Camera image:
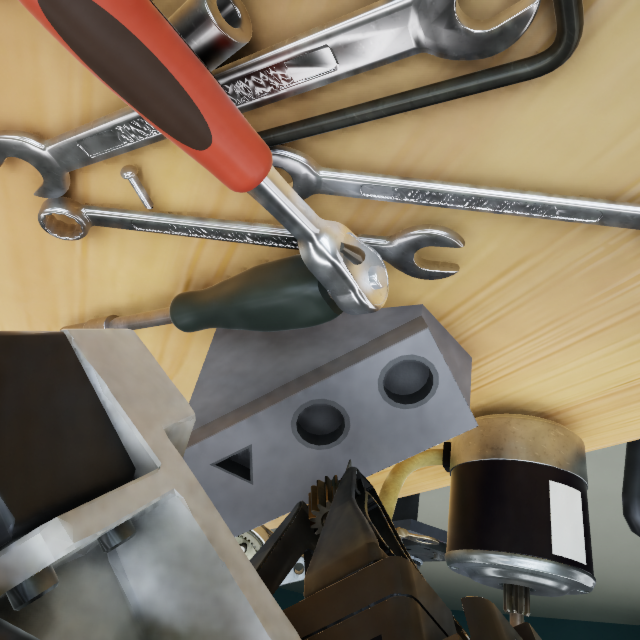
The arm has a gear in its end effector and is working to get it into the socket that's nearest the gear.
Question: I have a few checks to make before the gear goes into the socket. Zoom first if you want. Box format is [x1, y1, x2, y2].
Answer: [270, 350, 450, 530]
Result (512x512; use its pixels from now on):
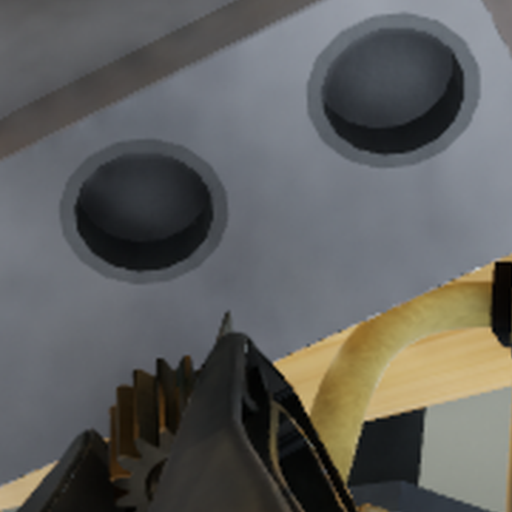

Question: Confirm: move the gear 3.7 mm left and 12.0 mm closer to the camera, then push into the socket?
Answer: Yes. It's already straight, so go ahead.

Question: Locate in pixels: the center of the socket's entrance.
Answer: (144,213)

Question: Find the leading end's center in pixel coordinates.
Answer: (180,411)

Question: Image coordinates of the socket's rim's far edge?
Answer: (147,271)

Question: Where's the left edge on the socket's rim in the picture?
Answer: (74,216)

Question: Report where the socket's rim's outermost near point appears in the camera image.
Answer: (140,152)

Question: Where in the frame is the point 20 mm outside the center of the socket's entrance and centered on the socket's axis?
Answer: (146,296)

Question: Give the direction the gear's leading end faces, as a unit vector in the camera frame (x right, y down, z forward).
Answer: [-0.03, -0.38, 0.93]

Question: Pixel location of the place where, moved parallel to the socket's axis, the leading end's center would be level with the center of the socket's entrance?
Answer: (172,280)
